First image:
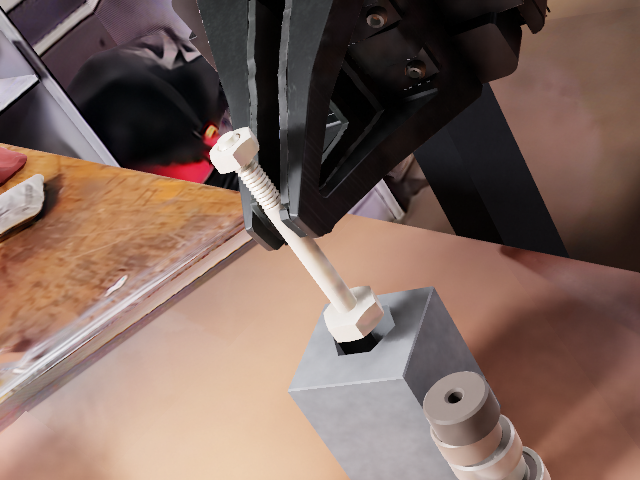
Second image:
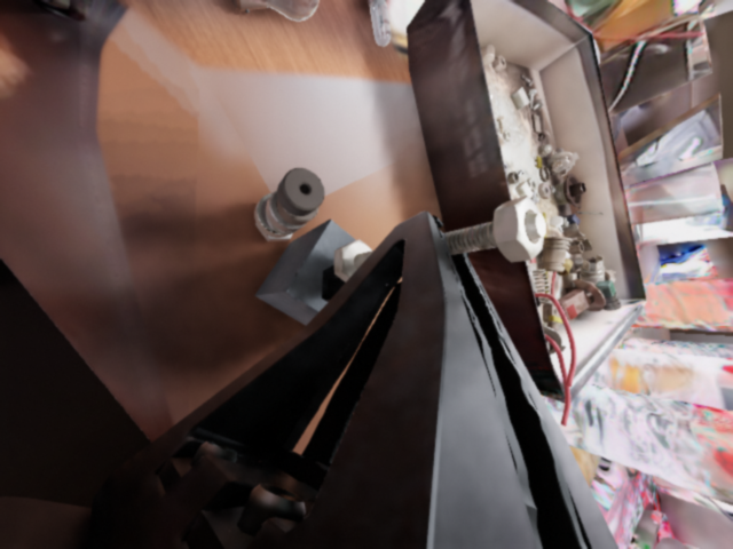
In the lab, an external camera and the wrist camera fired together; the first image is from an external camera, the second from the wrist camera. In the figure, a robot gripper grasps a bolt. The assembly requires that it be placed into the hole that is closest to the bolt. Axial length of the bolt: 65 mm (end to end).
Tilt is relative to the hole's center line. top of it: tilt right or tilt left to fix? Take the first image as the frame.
right
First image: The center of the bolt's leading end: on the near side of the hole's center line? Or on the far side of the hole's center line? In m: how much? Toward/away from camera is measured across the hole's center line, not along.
Near side, 0.008 m
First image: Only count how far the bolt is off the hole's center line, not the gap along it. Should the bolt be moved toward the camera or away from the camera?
away from the camera
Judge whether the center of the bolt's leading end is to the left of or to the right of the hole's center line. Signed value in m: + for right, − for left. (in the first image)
0.000
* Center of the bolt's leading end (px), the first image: [359, 321]
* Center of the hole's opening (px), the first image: [363, 330]
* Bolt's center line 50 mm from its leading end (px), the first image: [260, 185]
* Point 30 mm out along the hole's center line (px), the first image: [314, 252]
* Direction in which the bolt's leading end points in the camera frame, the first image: [0.51, 0.72, 0.48]
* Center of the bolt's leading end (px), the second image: [350, 263]
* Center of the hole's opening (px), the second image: [342, 285]
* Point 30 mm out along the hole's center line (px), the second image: [388, 279]
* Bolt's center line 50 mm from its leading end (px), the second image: [468, 239]
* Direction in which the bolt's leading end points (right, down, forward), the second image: [-0.60, 0.08, 0.80]
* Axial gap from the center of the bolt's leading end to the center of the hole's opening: 0.008 m
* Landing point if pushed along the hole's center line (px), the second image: [340, 266]
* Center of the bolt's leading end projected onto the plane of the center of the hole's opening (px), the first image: [372, 342]
